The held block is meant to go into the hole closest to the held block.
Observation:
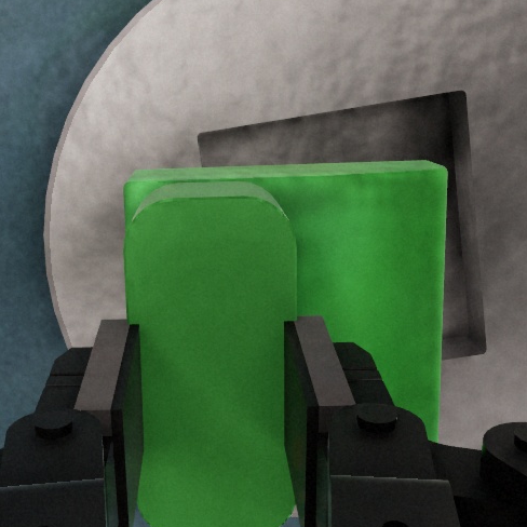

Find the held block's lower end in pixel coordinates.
(282, 312)
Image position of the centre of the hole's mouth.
(346, 247)
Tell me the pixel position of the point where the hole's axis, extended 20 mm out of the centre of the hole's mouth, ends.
(359, 263)
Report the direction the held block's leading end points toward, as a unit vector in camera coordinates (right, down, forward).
[0.00, -0.24, 0.97]
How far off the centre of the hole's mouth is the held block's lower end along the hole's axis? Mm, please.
Hard to tell when looking along the axis: about 14 to 39 mm. A side view would settle it.
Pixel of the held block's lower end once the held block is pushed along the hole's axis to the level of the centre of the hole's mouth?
(270, 276)
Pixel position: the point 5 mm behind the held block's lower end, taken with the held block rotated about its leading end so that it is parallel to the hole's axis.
(284, 318)
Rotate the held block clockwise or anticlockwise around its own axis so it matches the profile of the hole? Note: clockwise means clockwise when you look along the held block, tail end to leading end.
Anticlockwise
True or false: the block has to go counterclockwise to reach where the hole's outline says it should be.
True.
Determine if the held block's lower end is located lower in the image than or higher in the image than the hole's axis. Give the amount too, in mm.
Lower, 7.7 mm
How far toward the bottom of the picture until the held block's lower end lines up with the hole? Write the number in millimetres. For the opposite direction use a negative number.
-7.7
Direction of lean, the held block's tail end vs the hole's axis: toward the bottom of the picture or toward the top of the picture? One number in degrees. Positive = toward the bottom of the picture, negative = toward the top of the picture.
-1
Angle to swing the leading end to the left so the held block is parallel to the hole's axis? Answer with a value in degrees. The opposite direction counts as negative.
0
